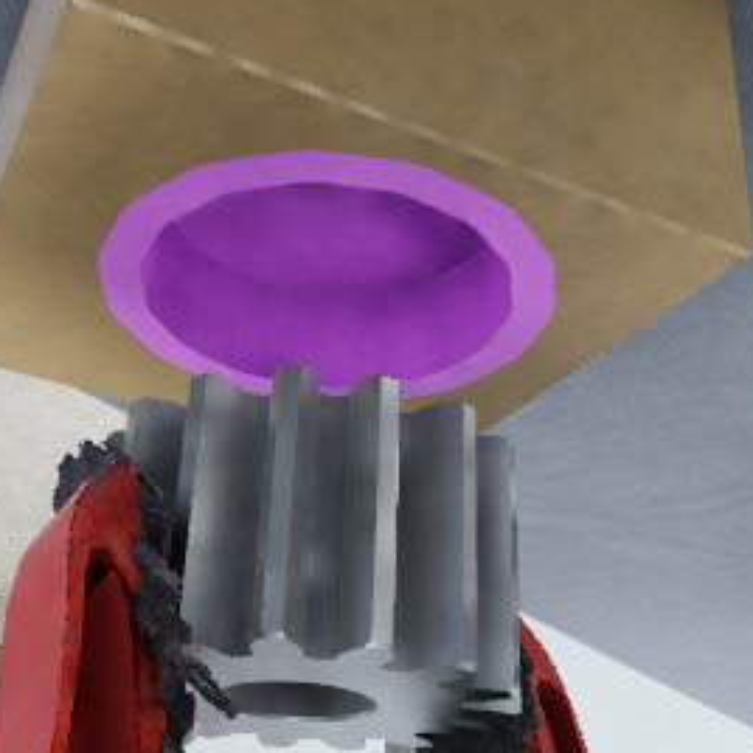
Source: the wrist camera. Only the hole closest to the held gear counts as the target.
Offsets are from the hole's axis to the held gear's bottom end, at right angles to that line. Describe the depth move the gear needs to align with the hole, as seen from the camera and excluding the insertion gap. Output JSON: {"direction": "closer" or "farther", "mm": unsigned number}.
{"direction": "farther", "mm": 7.1}
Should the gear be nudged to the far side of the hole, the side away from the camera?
Yes
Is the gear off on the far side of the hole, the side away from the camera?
No
